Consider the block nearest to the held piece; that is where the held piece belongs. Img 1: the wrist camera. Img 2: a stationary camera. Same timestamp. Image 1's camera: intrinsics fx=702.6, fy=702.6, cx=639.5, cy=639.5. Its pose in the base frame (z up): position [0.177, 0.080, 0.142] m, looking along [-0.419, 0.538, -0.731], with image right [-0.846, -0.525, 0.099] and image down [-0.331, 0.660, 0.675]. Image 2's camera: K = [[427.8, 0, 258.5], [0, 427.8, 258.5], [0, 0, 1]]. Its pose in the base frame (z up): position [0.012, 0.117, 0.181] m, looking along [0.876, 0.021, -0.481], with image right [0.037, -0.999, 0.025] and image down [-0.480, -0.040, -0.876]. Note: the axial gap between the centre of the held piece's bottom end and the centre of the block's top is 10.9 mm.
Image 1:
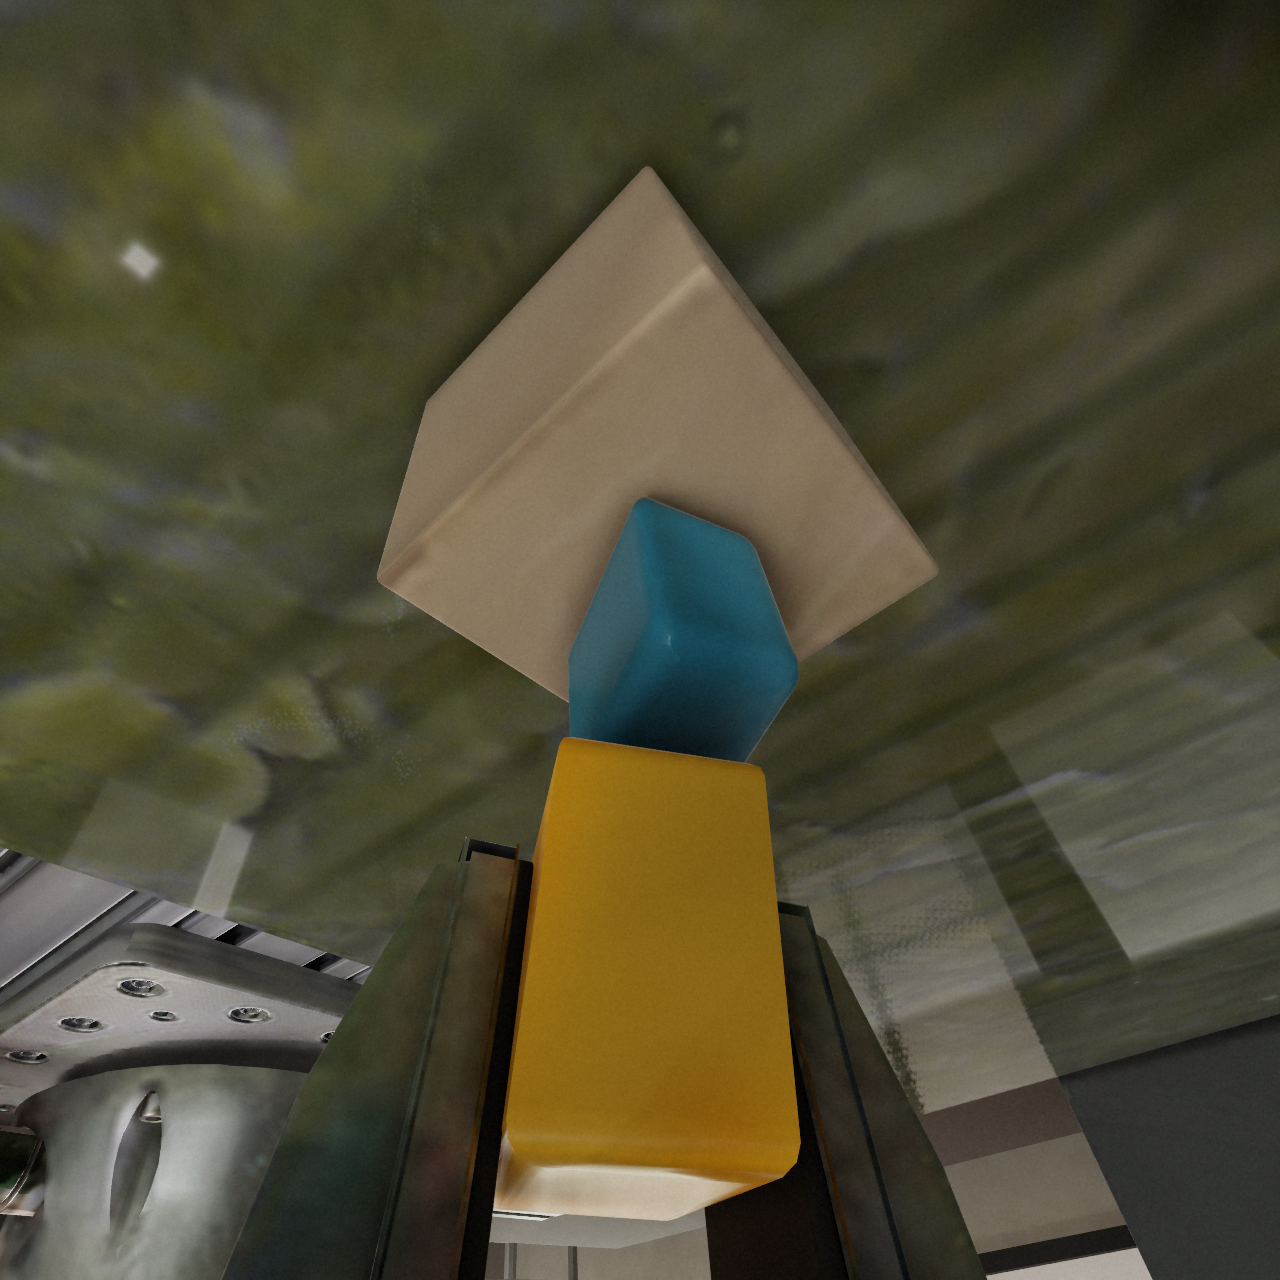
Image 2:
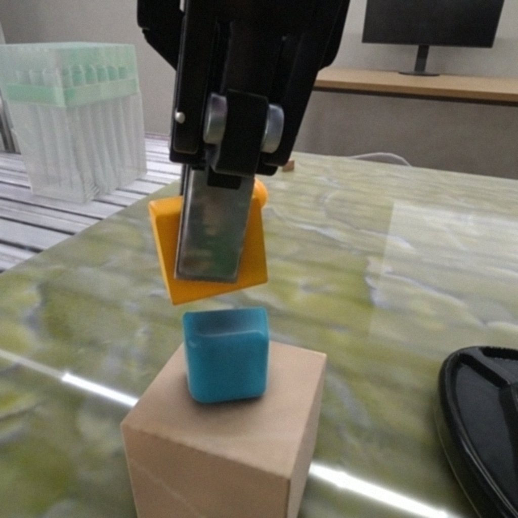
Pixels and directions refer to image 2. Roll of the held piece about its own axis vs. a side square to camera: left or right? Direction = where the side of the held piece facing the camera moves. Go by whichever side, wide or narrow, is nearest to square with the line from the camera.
right

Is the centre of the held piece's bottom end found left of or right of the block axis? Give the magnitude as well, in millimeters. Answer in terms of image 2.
left, 4 mm

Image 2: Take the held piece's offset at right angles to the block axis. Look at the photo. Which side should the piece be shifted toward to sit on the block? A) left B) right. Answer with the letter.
B

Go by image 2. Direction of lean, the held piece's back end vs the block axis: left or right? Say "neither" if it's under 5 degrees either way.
left

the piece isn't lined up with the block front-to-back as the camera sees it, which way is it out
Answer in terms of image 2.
back, away from the camera

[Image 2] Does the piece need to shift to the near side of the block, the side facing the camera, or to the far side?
near

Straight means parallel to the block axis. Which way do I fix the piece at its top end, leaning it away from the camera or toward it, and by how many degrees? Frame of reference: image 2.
Toward the camera, 6°
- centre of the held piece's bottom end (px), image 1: (627, 828)
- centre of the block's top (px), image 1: (690, 741)
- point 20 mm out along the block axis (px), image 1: (720, 899)
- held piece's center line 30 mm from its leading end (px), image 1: (608, 1175)
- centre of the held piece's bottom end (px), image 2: (215, 284)
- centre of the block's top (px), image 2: (226, 322)
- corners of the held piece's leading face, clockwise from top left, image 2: (164, 284), (251, 264), (268, 284), (172, 308)
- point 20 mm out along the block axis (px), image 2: (226, 273)
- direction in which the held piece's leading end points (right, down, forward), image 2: [0.10, 0.91, 0.40]
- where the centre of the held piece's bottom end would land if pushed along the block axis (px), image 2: (216, 309)
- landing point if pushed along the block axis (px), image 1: (619, 748)
